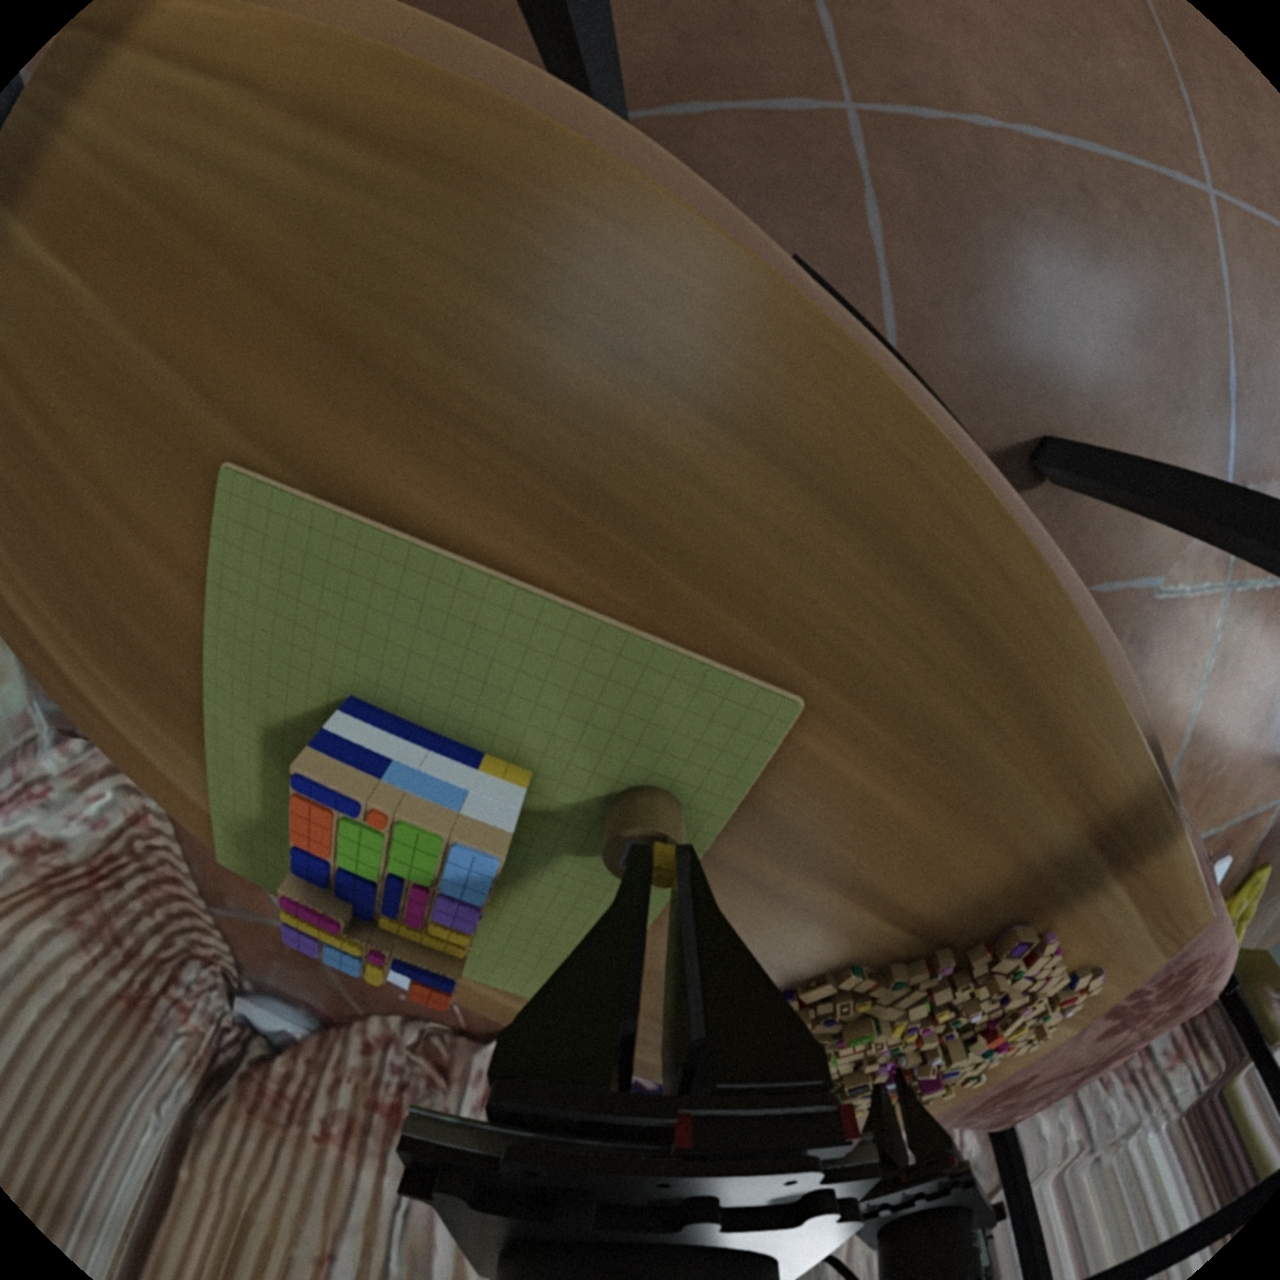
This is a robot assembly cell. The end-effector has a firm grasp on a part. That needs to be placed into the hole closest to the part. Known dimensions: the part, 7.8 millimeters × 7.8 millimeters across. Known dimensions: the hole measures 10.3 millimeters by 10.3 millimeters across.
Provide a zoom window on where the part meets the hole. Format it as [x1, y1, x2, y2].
[600, 800, 750, 950]
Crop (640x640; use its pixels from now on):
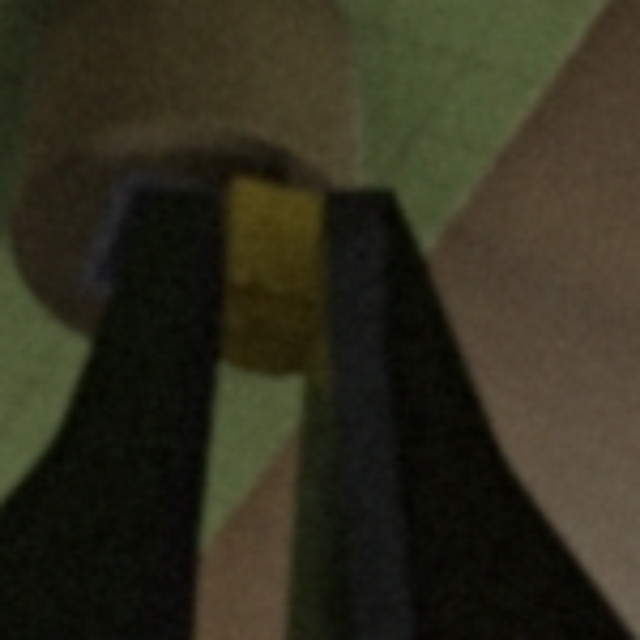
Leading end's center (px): (270, 228)
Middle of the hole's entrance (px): (185, 249)
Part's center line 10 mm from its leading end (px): (267, 334)
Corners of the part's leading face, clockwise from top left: (235, 175), (344, 204), (304, 278), (197, 250)
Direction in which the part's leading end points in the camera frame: [0.05, -0.41, 0.91]
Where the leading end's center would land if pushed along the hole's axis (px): (270, 206)

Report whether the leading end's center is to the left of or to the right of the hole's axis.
Right

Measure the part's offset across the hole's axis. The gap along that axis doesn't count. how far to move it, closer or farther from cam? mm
farther, 4.6 mm

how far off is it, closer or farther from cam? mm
closer, 4.6 mm

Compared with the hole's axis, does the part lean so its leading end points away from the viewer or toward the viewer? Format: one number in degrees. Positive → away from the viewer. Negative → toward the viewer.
0

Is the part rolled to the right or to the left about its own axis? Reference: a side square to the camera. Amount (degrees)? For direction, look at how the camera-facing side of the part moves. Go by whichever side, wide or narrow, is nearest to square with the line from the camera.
Right, 19°

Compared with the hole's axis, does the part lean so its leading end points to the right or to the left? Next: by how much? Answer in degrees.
Right, 1°
